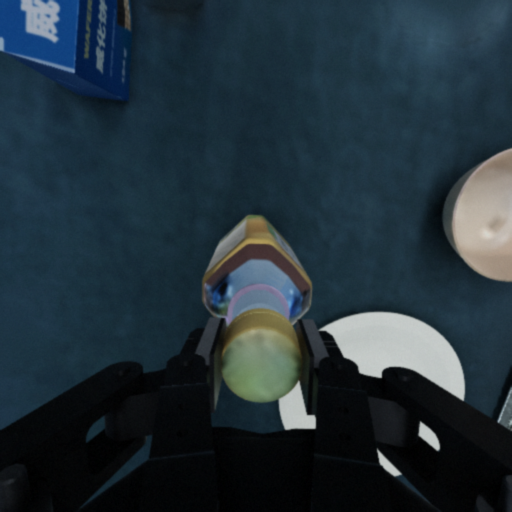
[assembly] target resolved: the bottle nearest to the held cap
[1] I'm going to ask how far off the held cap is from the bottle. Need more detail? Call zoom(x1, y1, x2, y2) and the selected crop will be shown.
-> zoom(180, 260, 330, 410)
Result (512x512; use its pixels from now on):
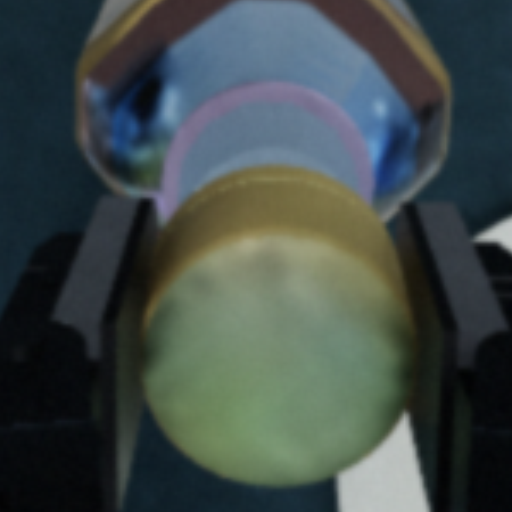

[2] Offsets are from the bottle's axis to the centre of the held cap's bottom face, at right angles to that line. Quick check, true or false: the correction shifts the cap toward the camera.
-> False

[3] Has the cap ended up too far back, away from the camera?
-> No

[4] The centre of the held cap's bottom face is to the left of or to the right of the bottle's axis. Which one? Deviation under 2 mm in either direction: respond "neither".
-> neither

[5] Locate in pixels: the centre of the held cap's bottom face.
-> (274, 282)

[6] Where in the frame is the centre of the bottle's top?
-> (271, 236)

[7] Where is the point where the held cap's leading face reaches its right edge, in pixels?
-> (399, 277)

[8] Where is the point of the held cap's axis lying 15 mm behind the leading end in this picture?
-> (276, 338)

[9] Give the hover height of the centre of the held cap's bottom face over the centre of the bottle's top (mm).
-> 19.2 mm

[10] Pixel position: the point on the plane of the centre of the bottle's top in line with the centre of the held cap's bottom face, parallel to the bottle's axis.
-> (271, 222)

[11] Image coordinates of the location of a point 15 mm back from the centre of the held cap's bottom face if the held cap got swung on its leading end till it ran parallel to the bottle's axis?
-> (277, 340)

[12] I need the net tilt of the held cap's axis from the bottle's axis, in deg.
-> 1°
